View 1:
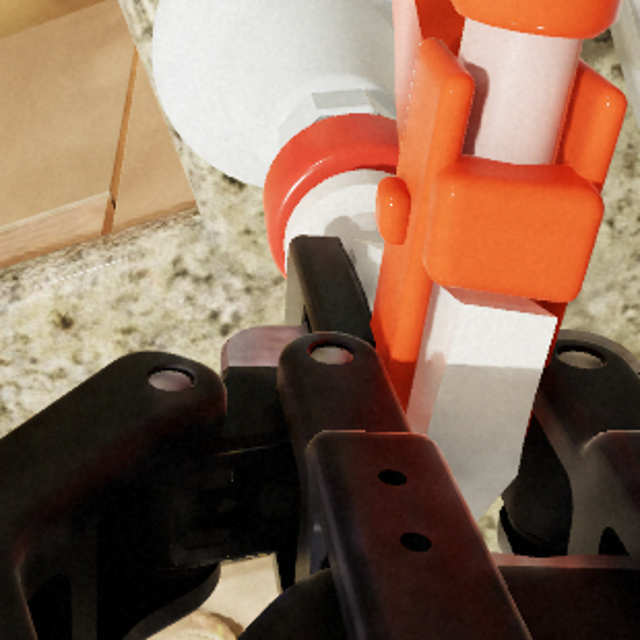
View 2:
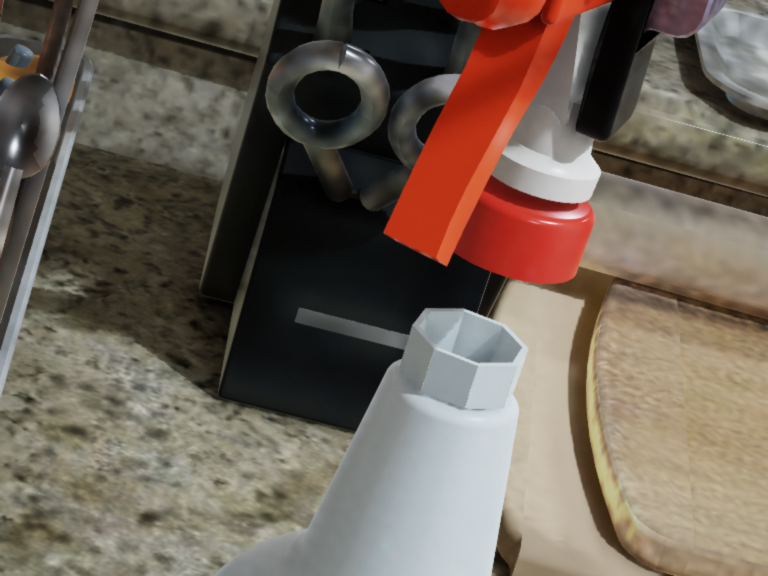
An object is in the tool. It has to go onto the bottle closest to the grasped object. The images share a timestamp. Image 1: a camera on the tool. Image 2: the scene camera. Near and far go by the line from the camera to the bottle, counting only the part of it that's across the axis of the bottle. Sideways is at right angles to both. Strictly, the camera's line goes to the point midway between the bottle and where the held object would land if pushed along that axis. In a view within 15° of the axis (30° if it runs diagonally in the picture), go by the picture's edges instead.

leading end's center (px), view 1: (352, 196)

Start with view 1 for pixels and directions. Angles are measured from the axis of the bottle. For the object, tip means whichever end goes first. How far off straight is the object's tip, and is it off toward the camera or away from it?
2°, toward the camera

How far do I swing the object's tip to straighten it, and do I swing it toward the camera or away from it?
2°, away from the camera
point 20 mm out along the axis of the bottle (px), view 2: (495, 260)
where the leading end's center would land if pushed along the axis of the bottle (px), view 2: (473, 346)
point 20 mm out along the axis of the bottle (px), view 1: (359, 204)
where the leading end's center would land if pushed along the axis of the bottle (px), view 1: (335, 147)
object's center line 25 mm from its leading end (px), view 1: (373, 262)

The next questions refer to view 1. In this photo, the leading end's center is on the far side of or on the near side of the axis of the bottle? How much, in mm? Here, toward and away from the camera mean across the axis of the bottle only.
4.6 mm to the near side

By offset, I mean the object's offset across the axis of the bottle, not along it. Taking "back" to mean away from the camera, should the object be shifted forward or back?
back
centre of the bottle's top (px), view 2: (470, 336)
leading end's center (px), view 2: (505, 248)

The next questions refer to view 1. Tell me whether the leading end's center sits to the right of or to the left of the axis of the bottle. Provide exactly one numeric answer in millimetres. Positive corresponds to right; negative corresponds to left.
-0.6

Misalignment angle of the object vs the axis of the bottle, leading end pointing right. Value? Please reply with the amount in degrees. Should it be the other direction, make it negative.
1
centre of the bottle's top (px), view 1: (345, 166)
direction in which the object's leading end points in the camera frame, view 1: [0.05, -0.41, 0.91]
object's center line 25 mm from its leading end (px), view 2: (541, 146)

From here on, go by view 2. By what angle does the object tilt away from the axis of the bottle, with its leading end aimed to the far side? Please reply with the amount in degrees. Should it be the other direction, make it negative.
-2

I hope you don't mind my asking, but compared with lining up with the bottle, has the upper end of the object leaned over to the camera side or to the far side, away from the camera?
Far side

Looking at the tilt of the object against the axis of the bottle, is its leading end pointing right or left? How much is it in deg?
1° left
